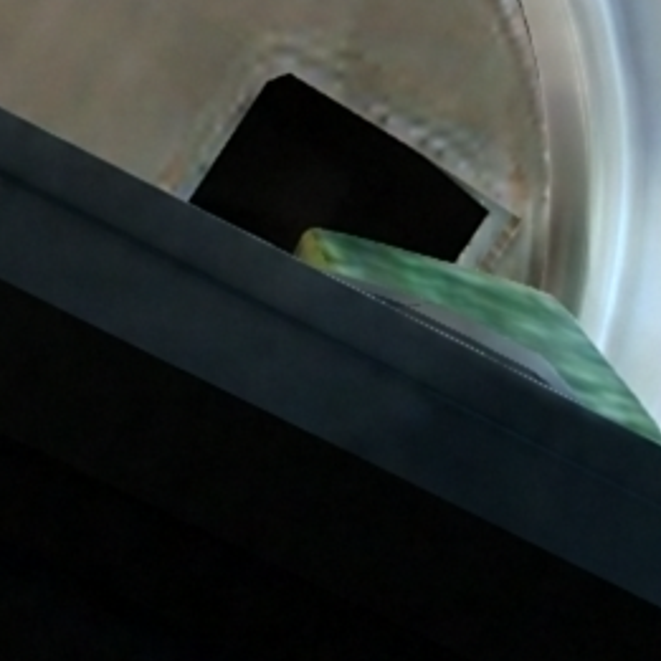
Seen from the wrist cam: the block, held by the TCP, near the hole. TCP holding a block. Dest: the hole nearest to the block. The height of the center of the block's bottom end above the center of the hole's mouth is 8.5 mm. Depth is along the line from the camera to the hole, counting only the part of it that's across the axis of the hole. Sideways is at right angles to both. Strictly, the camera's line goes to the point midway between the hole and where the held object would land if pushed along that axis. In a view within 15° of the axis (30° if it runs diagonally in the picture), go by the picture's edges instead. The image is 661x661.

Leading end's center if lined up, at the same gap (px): [335, 323]
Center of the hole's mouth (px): [311, 285]
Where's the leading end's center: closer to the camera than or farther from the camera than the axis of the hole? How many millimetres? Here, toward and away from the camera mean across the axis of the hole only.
Farther, 8.6 mm
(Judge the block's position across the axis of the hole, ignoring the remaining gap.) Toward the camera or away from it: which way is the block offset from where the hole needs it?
Away
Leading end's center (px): [377, 379]
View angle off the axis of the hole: 31°
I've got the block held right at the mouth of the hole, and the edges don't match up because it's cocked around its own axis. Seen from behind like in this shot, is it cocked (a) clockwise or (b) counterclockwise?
b
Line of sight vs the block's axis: 36°
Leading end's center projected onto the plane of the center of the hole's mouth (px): [352, 340]
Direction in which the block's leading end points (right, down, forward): [-0.25, -0.35, 0.90]
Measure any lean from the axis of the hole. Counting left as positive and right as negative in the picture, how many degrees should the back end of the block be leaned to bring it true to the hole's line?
-3°
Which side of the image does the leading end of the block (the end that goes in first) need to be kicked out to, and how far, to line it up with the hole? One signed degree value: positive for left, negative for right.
3°
